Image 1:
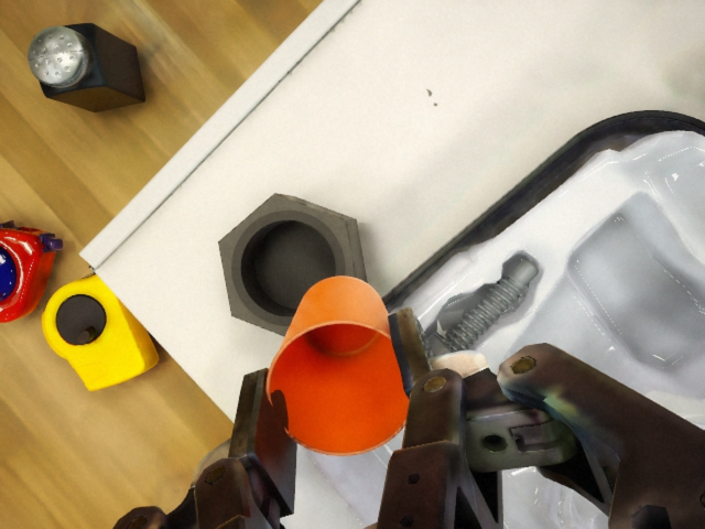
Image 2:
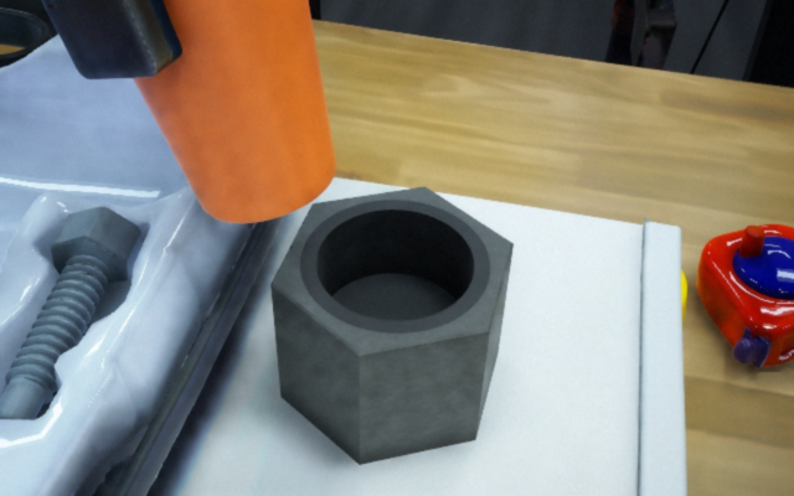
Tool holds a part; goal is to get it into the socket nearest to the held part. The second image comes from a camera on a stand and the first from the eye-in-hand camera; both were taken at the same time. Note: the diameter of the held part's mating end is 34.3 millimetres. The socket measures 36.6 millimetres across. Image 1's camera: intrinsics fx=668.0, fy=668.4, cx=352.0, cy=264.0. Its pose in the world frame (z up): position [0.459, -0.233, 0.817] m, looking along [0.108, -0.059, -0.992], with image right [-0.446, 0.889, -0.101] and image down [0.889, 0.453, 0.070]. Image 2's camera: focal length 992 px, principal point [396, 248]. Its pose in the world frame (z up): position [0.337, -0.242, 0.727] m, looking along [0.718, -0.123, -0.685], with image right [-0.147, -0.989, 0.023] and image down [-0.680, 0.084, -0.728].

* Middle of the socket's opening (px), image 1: [287, 268]
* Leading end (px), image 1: [341, 316]
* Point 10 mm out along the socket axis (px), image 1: [282, 270]
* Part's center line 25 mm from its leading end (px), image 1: [341, 348]
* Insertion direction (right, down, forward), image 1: [0.10, -0.07, 0.99]
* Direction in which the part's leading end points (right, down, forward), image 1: [-0.01, -0.32, 0.95]
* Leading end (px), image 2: [269, 185]
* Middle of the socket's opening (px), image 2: [395, 261]
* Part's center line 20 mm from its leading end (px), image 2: [241, 101]
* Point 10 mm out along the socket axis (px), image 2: [396, 229]
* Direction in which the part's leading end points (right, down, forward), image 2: [0.21, 0.80, 0.56]
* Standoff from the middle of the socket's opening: 23.7 mm
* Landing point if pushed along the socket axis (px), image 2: [276, 265]
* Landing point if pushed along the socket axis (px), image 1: [349, 306]
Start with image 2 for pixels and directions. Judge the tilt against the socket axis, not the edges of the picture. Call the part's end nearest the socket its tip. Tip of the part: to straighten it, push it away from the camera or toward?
Away
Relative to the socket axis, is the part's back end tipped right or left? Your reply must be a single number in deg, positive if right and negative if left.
-13
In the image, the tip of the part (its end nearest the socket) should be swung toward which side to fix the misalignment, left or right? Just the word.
left
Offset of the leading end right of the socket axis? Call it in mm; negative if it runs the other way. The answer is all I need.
-27.3
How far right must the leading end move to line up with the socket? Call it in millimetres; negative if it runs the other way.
27.3
